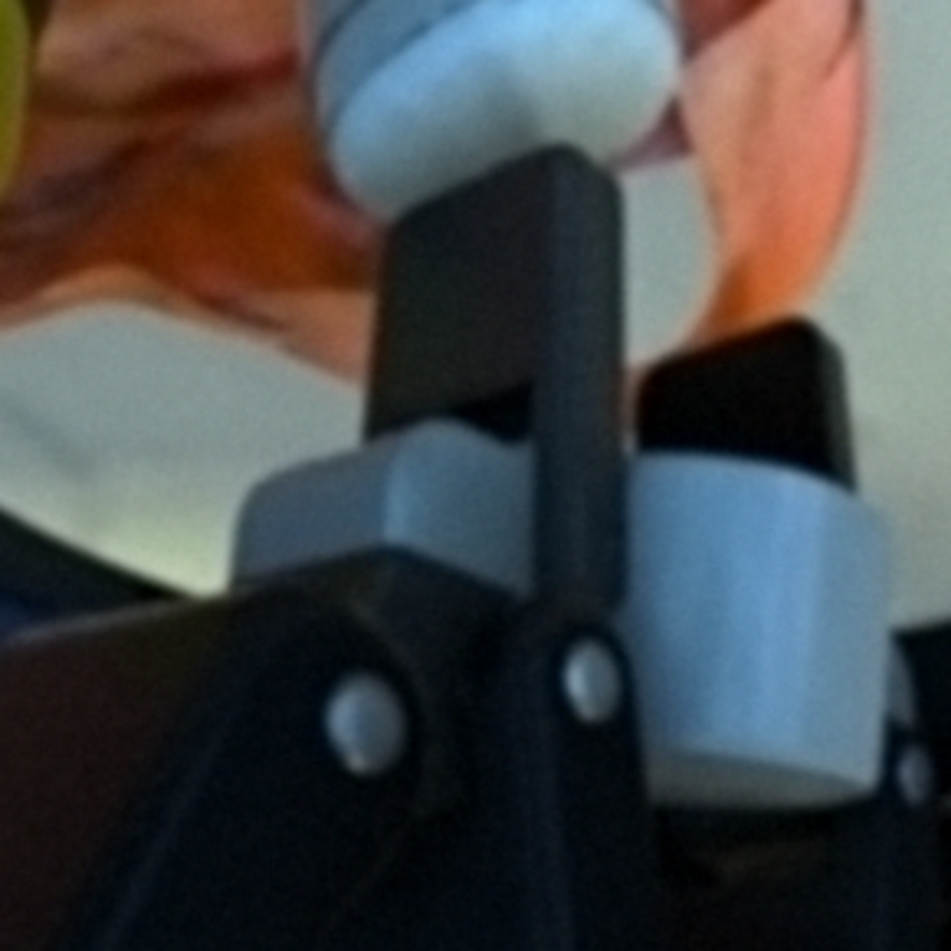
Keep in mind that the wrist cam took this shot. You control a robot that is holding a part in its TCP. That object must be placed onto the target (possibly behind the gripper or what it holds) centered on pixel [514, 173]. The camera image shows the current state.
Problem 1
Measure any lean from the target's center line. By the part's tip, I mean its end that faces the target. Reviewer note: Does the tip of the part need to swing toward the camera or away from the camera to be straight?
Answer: The tip needs to swing 6° away from the camera.
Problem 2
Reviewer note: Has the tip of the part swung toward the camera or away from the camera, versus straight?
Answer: The tip has swung 6° toward the camera.
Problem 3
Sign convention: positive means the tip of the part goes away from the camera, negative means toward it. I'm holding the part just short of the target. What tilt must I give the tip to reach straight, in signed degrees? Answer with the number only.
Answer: 6
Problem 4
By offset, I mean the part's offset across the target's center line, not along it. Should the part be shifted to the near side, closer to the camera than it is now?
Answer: No
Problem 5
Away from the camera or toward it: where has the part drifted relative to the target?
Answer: Toward it
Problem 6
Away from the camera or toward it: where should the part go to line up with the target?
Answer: Away from it
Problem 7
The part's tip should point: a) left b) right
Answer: a
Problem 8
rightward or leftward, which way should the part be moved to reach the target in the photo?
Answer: leftward
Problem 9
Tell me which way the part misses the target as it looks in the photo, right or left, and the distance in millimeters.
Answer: Right, 3.6 millimeters
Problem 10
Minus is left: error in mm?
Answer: 3.6 mm
